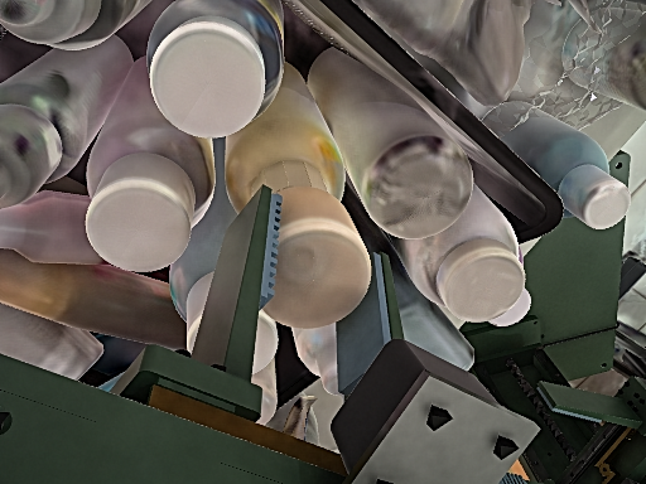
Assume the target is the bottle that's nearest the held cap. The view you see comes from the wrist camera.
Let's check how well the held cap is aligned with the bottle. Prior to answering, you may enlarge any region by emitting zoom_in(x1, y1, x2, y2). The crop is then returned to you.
zoom_in(230, 150, 410, 330)
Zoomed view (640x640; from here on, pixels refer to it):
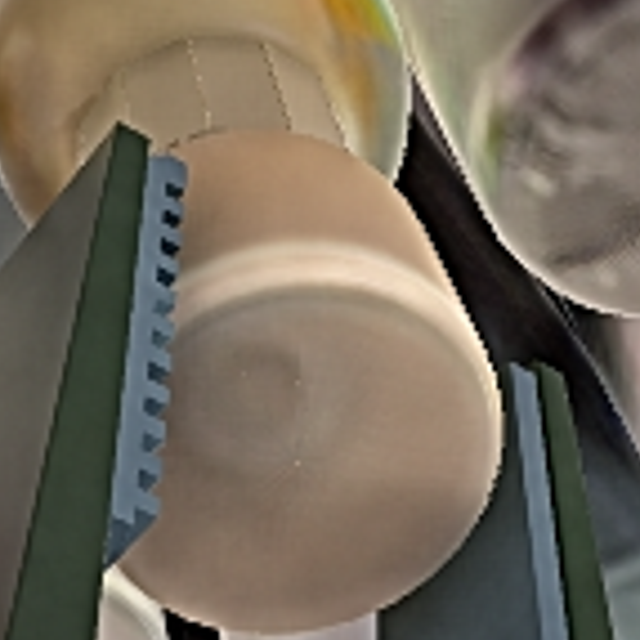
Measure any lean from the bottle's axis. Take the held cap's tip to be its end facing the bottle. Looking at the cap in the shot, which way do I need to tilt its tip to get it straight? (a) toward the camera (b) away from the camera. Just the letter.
a
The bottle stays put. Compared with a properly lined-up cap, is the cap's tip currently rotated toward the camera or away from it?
The tip is rotated 2° away from the camera.
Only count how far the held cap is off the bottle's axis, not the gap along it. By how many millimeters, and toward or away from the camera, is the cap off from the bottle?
3.3 mm toward the camera.
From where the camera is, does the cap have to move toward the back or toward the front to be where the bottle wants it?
back
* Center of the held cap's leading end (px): (247, 309)
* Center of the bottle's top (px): (236, 267)
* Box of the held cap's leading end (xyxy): [54, 128, 434, 475]
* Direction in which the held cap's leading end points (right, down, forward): [-0.18, -0.43, 0.88]
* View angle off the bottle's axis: 27 deg
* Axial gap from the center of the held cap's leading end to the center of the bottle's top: 16.2 mm
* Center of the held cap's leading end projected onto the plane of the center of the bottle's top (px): (231, 240)
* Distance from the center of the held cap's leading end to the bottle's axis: 3.3 mm
